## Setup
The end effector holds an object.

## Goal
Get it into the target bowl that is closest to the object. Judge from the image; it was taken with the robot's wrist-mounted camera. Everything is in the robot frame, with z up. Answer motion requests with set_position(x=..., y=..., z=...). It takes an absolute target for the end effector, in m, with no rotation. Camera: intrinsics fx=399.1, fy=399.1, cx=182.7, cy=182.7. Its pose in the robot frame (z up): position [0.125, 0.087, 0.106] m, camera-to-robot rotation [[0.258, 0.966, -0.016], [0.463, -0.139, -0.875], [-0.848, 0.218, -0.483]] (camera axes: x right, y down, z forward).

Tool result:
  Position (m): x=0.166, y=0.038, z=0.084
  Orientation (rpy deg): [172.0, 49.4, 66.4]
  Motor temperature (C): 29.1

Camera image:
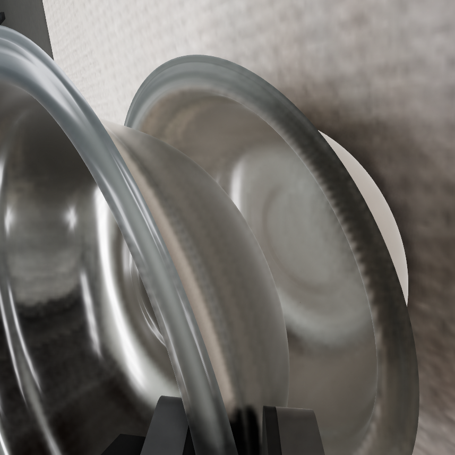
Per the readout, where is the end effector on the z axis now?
0.084 m
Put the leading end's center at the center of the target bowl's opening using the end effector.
set_position(x=0.167, y=0.032, z=0.070)
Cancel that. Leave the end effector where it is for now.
set_position(x=0.166, y=0.038, z=0.084)
